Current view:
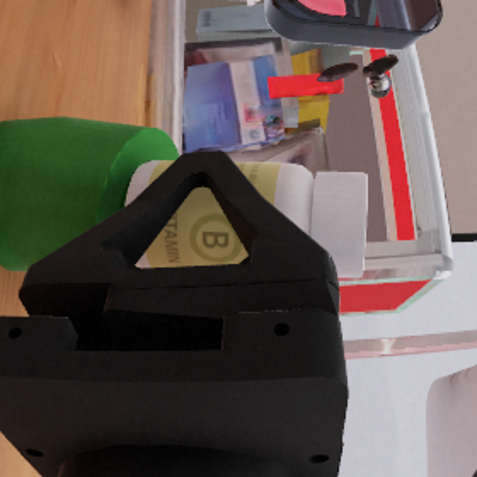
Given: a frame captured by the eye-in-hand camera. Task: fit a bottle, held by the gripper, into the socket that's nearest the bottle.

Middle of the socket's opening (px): (145,214)
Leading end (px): (142,215)
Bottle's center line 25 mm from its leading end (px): (212,219)
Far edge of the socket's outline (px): (168,219)
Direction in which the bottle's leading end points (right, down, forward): [-0.94, -0.02, 0.33]
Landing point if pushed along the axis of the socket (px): (131,213)
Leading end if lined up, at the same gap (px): (155,216)
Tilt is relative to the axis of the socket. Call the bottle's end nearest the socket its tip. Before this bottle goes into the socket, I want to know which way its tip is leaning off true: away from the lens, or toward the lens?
Toward the lens
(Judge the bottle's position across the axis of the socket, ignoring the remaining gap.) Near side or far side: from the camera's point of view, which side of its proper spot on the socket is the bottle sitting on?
Near side
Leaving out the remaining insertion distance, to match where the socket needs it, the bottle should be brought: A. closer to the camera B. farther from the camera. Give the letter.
B
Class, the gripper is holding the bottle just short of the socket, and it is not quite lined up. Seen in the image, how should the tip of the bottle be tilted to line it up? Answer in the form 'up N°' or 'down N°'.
up 8°
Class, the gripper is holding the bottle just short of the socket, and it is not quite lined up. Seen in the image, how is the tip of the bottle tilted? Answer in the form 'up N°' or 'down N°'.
down 8°
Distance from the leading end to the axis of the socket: 10.4 mm
